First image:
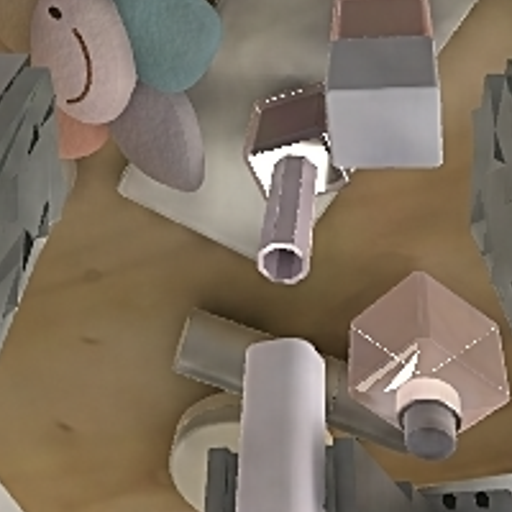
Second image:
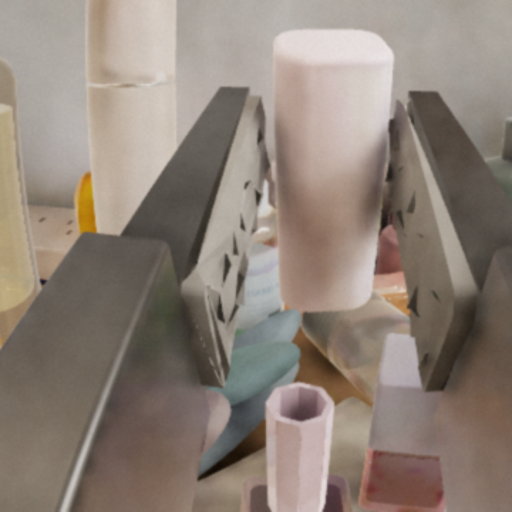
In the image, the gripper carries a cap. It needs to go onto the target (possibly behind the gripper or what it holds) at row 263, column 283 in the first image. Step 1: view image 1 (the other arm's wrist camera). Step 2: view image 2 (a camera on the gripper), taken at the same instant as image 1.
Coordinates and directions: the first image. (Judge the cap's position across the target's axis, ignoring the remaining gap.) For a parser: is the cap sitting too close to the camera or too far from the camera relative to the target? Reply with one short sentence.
It is too close to the camera.
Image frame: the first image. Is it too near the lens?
Yes
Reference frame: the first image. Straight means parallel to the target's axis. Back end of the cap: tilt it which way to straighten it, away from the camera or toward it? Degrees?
Toward the camera, 13°
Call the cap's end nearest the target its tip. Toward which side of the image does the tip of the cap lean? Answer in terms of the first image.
Left
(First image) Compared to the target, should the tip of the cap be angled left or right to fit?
Right.
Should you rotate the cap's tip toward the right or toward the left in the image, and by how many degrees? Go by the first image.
Toward the right, 5°
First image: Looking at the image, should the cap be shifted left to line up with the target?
Yes
